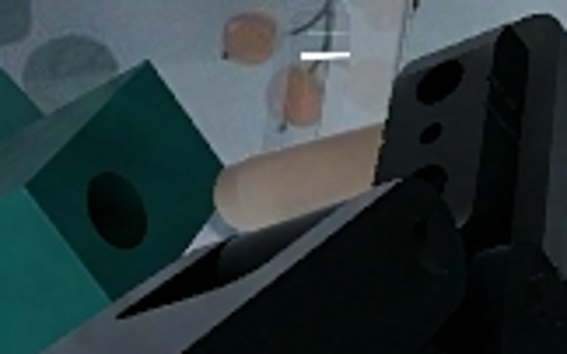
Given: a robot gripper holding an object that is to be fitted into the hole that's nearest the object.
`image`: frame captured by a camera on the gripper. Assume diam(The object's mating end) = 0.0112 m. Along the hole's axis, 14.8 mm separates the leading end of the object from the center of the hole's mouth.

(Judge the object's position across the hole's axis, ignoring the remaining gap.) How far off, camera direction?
5.5 mm too far from the camera.
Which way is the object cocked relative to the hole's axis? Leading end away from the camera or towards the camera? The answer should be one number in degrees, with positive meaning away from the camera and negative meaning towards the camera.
7
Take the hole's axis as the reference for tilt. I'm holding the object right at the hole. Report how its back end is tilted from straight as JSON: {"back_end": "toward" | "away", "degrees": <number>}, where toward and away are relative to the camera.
{"back_end": "toward", "degrees": 7}
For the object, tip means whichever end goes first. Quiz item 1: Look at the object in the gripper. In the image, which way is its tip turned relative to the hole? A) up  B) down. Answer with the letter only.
A
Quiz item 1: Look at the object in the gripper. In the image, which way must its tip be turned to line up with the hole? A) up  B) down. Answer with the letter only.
B
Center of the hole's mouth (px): (117, 210)
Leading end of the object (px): (224, 200)
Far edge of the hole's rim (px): (141, 199)
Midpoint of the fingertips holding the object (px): (530, 139)
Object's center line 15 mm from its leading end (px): (299, 182)
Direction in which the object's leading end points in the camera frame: [-0.77, 0.24, 0.59]
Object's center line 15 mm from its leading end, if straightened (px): (300, 164)
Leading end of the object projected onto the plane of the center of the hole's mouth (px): (153, 233)
